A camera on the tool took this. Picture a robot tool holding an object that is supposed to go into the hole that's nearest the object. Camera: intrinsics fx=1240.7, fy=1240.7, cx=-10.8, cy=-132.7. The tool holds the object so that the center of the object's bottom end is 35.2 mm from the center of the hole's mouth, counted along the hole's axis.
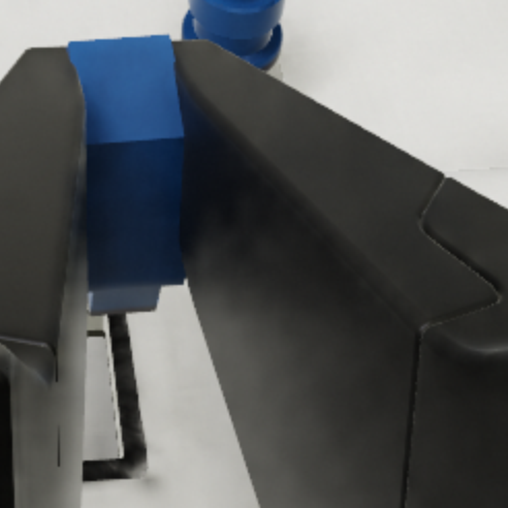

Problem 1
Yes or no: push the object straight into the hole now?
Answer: No. Tilt the object's back end 2.4° to the left and 6.7° away from the viewer, pivoting on its lower end. Move the object 2.7 mm to the left. Then guide it straight in.
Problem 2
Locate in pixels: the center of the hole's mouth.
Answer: x=83, y=375
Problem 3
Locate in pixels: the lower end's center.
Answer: x=109, y=221
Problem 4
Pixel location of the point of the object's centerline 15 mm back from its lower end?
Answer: x=118, y=152
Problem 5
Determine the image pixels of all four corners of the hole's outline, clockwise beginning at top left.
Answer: x=45, y=301, x=106, y=297, x=125, y=458, x=58, y=462
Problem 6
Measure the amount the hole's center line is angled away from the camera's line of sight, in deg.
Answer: 24.1
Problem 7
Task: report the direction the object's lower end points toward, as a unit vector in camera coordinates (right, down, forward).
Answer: [0.02, 0.64, 0.77]
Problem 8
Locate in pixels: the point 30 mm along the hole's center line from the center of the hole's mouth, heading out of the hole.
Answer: x=82, y=246
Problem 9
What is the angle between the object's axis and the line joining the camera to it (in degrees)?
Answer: 23.9
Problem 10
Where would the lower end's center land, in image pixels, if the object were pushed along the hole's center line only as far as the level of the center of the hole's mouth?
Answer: x=106, y=377
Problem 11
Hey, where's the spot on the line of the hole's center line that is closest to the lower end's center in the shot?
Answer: x=82, y=219
